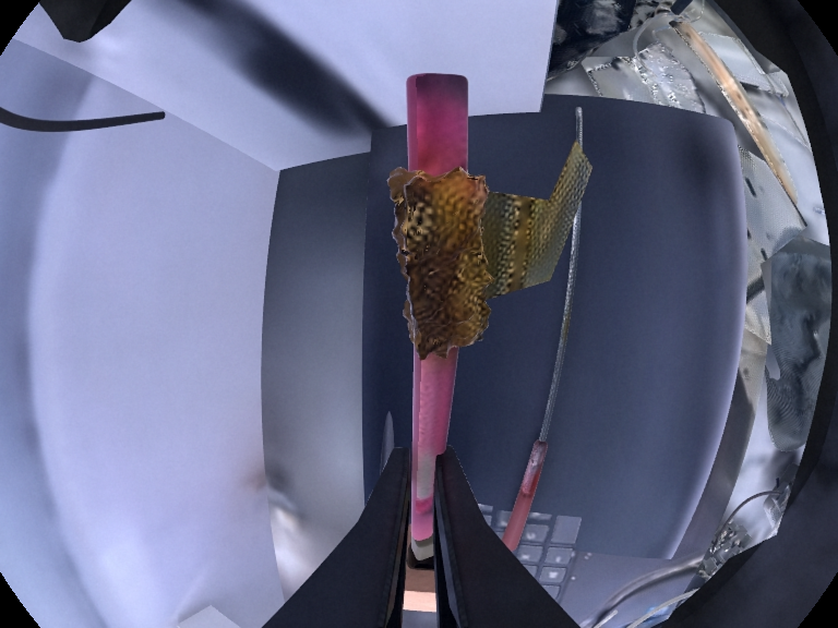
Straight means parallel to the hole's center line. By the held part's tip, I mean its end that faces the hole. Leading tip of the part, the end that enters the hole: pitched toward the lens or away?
Away
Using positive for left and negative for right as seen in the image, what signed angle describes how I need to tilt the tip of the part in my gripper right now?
-3°
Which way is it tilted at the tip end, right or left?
left
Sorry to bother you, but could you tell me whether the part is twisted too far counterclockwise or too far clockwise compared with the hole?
Counterclockwise
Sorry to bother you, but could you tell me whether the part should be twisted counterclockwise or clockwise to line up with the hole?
Clockwise
